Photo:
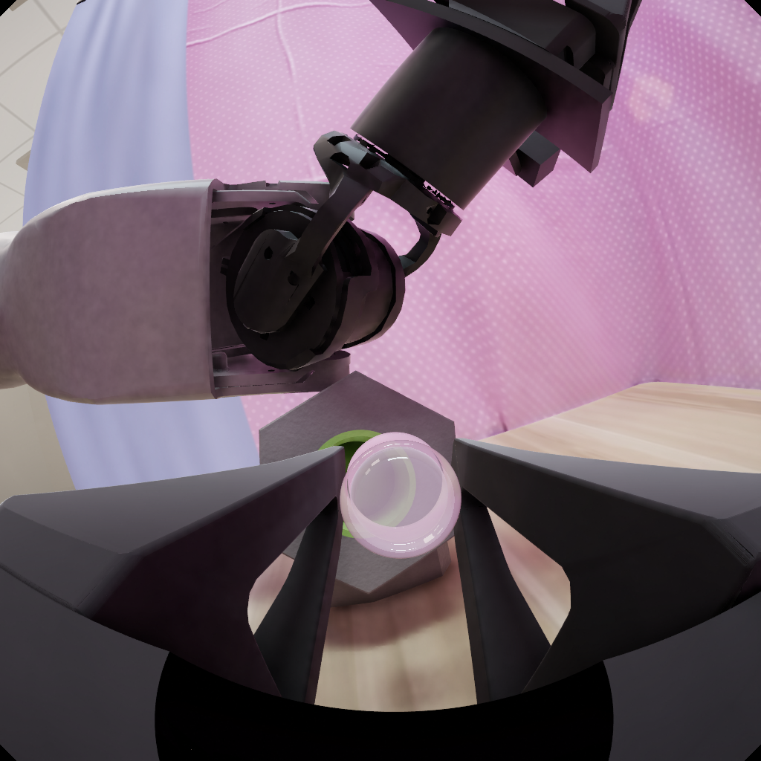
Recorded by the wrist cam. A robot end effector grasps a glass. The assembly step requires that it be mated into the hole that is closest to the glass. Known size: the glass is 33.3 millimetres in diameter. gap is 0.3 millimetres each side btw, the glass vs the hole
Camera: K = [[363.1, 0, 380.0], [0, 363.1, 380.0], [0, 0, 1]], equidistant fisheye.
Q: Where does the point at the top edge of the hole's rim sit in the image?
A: (361, 436)
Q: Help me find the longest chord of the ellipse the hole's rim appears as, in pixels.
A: 97 px
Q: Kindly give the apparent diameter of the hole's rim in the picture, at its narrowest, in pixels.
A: 95 px
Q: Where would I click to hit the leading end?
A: (395, 480)
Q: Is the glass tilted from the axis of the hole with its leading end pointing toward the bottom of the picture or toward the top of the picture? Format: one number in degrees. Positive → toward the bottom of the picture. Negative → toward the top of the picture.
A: -1
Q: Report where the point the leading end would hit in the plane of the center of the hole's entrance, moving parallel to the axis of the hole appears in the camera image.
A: (393, 480)
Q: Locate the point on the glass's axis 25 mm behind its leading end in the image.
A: (396, 487)
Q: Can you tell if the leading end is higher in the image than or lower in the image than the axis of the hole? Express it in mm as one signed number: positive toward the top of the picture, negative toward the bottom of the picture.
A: 1.5
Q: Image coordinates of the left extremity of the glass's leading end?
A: (346, 480)
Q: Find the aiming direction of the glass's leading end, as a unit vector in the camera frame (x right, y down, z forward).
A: [0.02, 0.20, 0.98]
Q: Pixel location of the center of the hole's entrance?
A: (361, 484)
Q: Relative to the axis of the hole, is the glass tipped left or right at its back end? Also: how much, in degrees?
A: Left, 8°
